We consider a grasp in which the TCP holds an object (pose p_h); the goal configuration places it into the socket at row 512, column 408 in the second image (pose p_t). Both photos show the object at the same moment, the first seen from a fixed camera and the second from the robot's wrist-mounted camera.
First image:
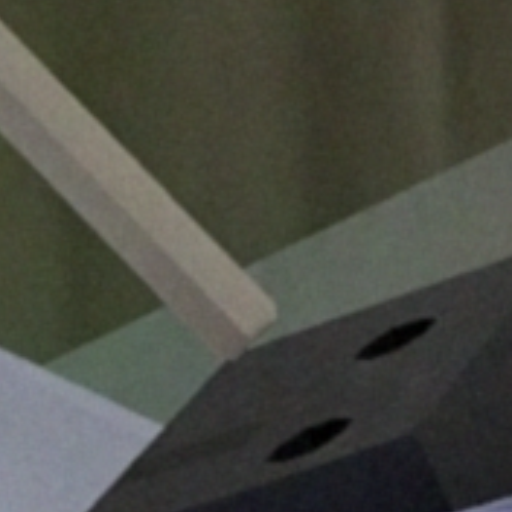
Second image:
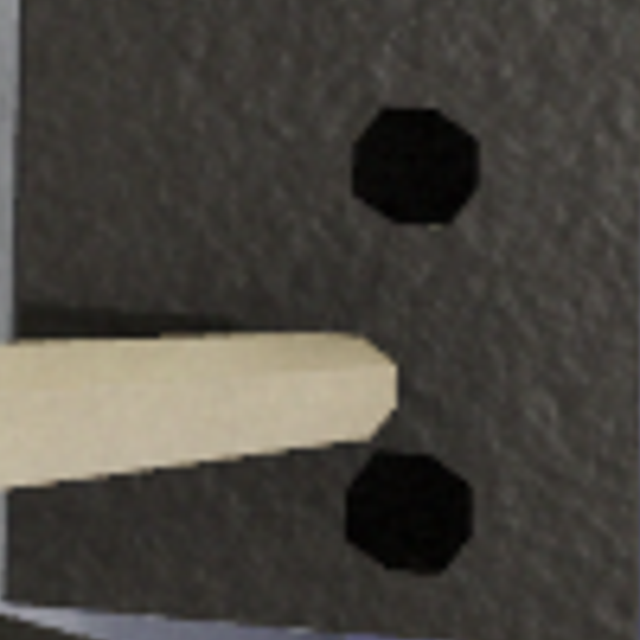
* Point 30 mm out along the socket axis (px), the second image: x=536, y=603
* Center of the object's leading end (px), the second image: x=347, y=384
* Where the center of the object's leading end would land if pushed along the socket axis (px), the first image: x=293, y=416
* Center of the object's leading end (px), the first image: x=254, y=339
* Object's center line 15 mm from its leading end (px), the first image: x=127, y=208
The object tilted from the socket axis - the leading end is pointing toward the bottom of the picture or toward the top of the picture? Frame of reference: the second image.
Down
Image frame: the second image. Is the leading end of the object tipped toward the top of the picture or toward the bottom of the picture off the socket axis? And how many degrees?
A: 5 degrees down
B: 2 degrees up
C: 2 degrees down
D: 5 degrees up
A
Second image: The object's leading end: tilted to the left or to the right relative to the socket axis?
Right
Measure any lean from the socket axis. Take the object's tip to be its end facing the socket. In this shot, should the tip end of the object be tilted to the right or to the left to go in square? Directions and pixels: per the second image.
It should be tilted to the left.
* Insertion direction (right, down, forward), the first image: [0.43, 0.89, 0.18]
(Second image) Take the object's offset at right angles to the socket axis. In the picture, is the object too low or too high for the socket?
It's too high in the picture.
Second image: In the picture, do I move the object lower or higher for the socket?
Move it lower in the picture.
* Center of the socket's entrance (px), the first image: x=309, y=440
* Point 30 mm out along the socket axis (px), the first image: x=146, y=108
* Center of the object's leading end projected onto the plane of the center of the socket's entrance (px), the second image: x=322, y=369
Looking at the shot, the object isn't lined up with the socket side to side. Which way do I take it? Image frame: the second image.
Right
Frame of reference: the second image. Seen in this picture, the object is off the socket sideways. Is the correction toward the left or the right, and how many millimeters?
Toward the right, 4.6 mm
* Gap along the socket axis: 7.3 mm
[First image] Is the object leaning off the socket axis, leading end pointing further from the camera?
No
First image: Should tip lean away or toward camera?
away
